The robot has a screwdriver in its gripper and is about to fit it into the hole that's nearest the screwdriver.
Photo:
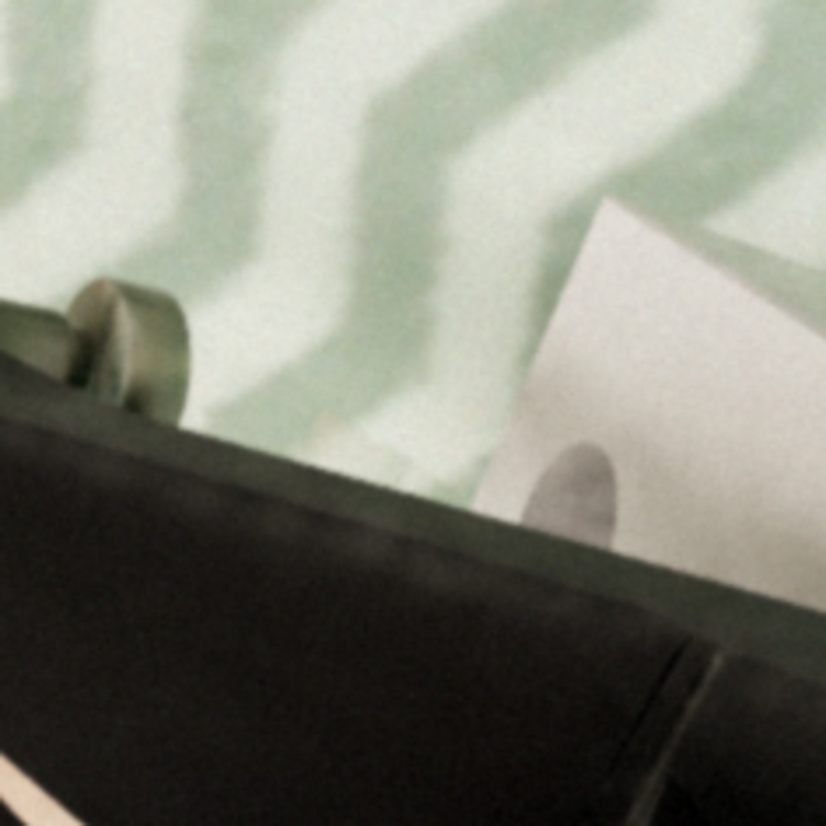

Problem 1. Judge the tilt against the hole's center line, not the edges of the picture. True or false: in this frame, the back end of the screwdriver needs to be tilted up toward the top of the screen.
True
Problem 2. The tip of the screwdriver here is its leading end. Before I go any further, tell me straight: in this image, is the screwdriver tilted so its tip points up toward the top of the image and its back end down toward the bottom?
Yes
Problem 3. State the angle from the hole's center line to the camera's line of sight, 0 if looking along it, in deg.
62.8
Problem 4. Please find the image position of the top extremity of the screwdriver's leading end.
(176, 292)
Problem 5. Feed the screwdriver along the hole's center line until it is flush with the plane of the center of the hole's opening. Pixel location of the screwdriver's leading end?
(563, 512)
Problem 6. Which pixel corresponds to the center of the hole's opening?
(561, 541)
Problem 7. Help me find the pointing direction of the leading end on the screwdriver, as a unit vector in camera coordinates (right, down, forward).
[0.84, 0.18, 0.51]
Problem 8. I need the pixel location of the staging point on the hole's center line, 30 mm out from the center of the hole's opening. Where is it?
(47, 388)
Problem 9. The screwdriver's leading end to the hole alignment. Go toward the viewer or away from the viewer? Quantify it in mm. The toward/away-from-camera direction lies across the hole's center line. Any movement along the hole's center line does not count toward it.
0.8 mm toward
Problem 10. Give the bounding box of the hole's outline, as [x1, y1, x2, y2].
[508, 441, 617, 643]
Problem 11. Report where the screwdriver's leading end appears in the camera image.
(155, 387)
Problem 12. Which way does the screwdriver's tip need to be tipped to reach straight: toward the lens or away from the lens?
Toward the lens, by 11.3°.
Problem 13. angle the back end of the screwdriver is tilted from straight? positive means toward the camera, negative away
+11.3°
